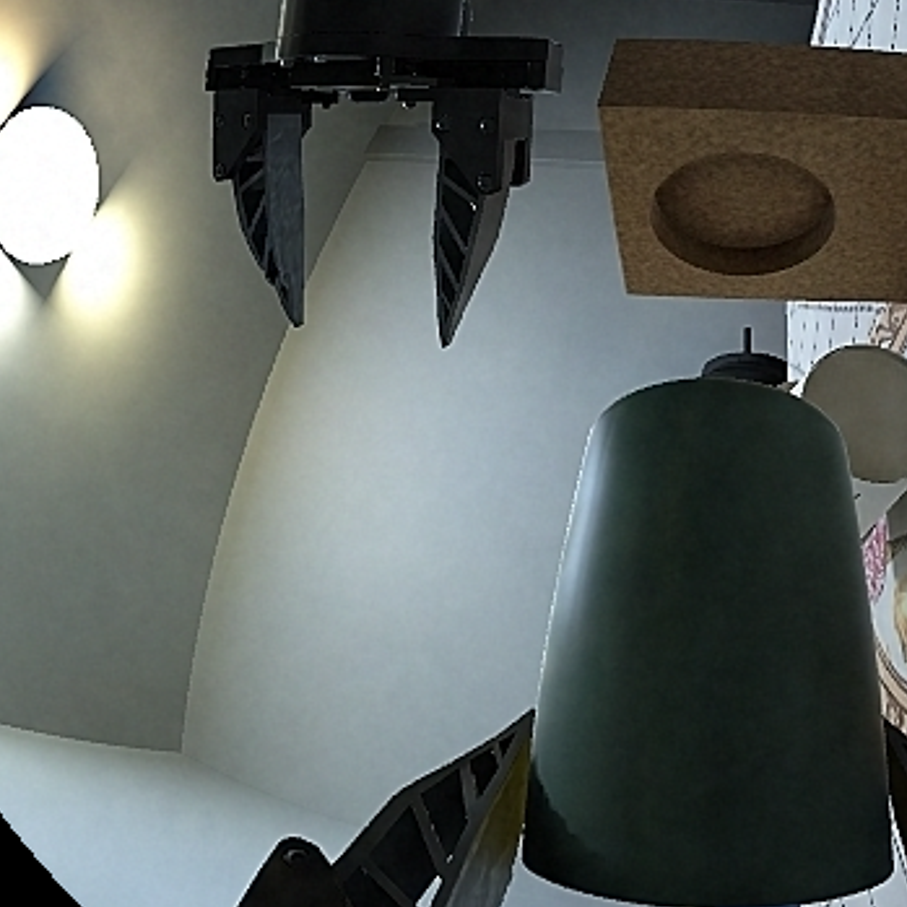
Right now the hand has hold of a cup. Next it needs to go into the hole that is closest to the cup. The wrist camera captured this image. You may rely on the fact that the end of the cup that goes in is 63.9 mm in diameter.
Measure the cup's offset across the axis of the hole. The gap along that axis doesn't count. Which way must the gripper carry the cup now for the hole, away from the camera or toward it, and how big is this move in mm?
Away from the camera, 18.3 mm.
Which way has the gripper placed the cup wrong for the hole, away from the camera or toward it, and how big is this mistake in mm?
Toward the camera, 18.3 mm.
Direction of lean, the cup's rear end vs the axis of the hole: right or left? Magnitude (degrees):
0°
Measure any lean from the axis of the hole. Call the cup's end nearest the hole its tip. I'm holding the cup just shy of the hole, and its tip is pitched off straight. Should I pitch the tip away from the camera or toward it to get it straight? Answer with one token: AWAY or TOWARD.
TOWARD
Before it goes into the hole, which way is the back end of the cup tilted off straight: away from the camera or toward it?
The back end is tilted 5° toward the camera.
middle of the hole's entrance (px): [742, 220]
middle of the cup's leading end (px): [717, 431]
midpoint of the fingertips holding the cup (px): [708, 745]
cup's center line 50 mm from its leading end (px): [711, 628]
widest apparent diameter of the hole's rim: 187 px
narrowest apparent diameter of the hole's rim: 123 px
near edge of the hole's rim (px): [745, 152]
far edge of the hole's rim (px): [740, 275]
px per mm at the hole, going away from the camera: 1.9
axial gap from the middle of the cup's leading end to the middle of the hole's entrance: 86.1 mm
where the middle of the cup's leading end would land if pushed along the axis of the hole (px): [726, 183]
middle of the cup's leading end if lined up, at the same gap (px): [739, 457]
